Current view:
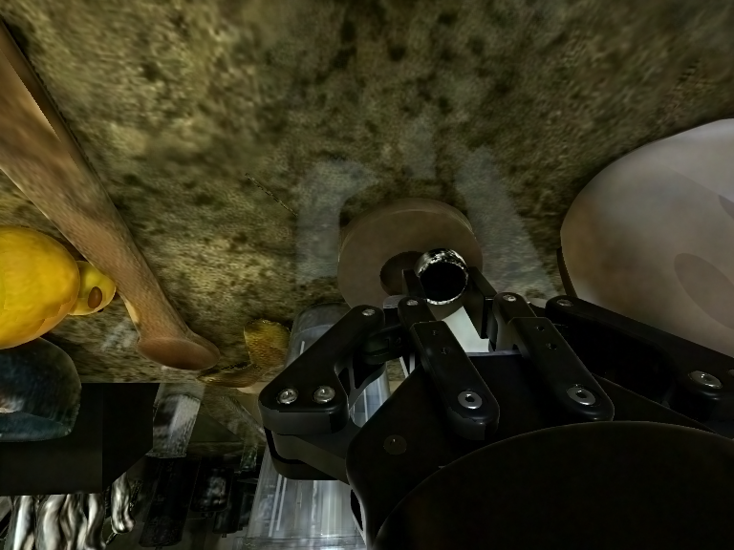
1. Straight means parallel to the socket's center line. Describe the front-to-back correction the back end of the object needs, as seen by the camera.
Leaning away from the camera
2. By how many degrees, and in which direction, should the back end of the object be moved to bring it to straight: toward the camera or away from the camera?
3°, away from the camera
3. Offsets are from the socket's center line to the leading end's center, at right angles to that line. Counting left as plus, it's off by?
-15.9 mm
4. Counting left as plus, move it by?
15.9 mm
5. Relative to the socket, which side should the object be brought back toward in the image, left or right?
Left
